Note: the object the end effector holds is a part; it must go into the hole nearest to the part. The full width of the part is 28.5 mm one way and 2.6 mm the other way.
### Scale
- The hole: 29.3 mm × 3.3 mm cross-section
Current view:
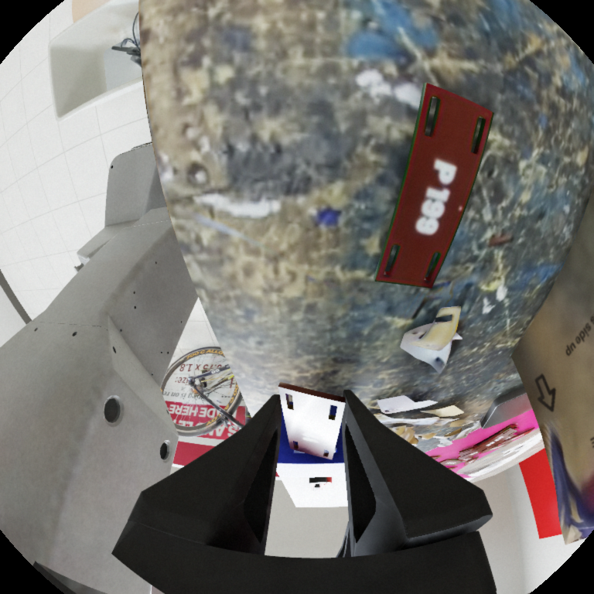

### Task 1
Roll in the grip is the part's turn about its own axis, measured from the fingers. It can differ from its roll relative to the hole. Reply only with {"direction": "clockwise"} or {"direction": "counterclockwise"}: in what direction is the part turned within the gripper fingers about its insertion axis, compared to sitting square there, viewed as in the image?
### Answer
{"direction": "clockwise"}

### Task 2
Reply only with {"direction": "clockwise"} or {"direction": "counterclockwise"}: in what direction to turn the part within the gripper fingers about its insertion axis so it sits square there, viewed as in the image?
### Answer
{"direction": "counterclockwise"}

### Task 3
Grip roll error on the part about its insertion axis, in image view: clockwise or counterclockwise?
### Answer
clockwise

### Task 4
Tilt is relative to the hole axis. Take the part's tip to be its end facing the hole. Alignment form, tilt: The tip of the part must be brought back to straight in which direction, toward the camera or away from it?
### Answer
The tip must be brought back 2.6° away from the camera.

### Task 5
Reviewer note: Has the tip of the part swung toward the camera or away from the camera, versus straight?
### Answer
The tip has swung 2.6° toward the camera.

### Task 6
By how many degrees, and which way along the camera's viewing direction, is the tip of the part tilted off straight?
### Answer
2.6° toward the camera

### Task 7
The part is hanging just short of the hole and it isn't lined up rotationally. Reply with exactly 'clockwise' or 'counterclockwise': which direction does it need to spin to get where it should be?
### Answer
counterclockwise

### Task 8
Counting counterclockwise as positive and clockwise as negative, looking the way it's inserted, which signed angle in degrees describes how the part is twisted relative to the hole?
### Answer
-17.1°

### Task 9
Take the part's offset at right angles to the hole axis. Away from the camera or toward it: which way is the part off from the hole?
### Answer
toward

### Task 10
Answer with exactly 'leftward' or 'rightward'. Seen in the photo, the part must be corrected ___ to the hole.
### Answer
rightward

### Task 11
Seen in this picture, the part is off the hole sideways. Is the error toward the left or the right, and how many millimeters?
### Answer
Toward the left, 2.6 mm
